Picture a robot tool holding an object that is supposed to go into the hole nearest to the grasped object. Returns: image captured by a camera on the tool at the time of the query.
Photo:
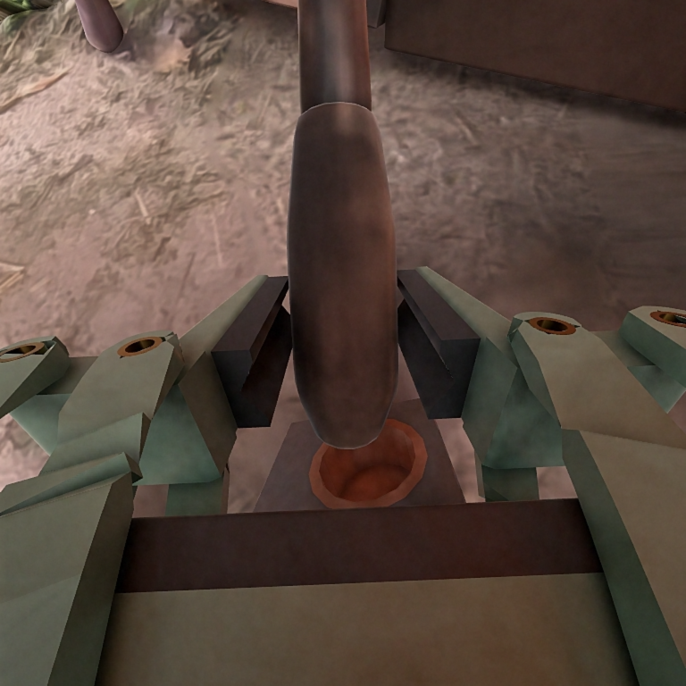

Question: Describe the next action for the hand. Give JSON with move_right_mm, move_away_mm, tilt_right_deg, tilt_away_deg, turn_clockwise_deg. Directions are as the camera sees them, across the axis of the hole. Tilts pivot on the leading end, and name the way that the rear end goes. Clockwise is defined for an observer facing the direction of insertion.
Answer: {"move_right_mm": 3.0, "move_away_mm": -0.9, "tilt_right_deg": -14, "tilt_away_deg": 4, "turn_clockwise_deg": 0}
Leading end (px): (348, 427)
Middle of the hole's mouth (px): (365, 456)
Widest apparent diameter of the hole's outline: 99 px
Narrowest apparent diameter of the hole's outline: 73 px
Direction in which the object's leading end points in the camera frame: [0.04, 0.93, 0.36]
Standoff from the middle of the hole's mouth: 16.4 mm
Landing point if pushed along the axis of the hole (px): (358, 457)
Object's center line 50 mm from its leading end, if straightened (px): (308, 313)
